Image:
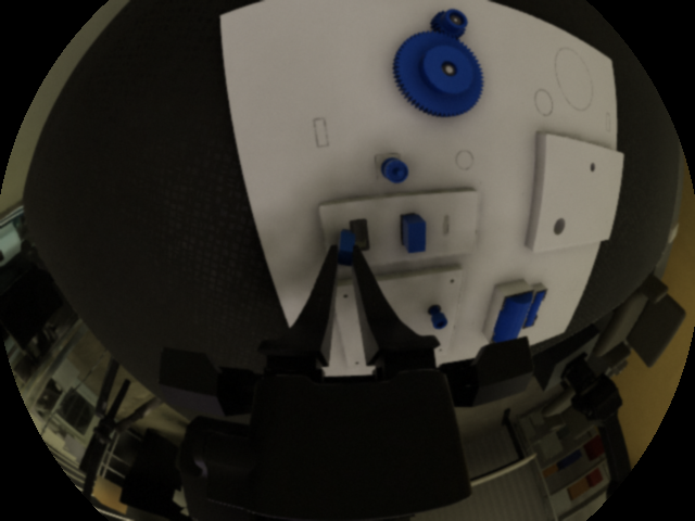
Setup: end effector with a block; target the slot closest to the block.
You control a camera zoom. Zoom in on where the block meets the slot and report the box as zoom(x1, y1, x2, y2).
zoom(290, 190, 400, 300)
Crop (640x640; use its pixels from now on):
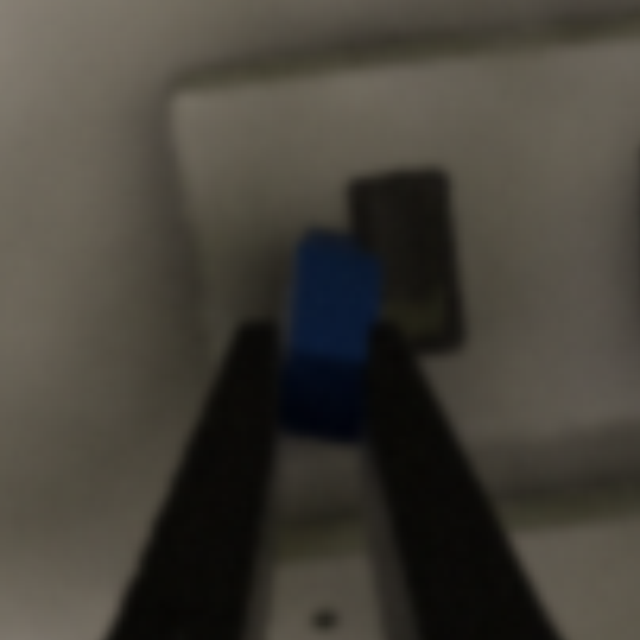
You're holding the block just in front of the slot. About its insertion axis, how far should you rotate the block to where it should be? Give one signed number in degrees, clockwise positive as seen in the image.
-19°
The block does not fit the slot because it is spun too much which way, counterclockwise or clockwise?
clockwise
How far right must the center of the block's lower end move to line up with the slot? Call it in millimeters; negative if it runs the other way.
+11
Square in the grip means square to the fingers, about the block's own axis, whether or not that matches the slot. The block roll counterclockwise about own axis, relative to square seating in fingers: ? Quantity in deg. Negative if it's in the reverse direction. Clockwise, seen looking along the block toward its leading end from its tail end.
-12
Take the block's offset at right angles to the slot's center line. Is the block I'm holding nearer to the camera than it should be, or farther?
It's farther than it should be.
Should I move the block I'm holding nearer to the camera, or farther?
I should move it nearer.
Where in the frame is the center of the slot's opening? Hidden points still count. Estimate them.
(407, 267)
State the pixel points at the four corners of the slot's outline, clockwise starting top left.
(366, 195), (430, 187), (445, 335), (385, 343)
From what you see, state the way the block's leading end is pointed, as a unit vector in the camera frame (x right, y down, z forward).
[-0.04, -0.46, 0.89]
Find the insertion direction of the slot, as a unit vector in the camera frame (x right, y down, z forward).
[-0.03, -0.48, 0.88]
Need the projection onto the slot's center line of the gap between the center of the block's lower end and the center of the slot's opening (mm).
2 mm
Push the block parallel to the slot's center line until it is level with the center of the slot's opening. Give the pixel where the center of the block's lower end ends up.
(317, 295)
